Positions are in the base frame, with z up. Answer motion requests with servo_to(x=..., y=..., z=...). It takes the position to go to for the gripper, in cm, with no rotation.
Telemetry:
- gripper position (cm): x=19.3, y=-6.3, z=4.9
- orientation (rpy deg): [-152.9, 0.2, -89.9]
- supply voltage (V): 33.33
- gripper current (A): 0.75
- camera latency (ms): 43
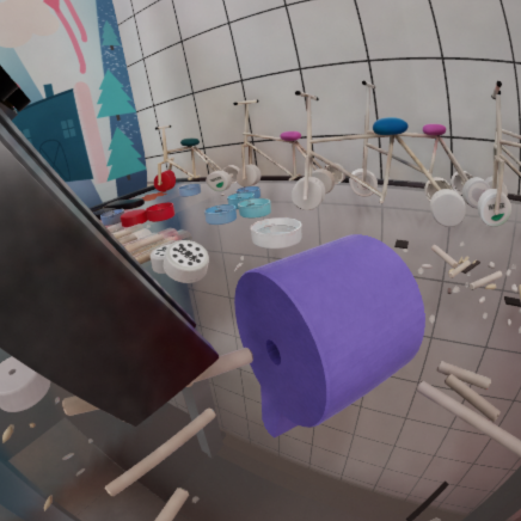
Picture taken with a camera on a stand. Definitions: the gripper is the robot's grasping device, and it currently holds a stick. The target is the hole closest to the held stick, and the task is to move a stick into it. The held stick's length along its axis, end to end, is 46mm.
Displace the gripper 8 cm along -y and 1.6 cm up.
servo_to(x=19.3, y=-14.3, z=6.5)
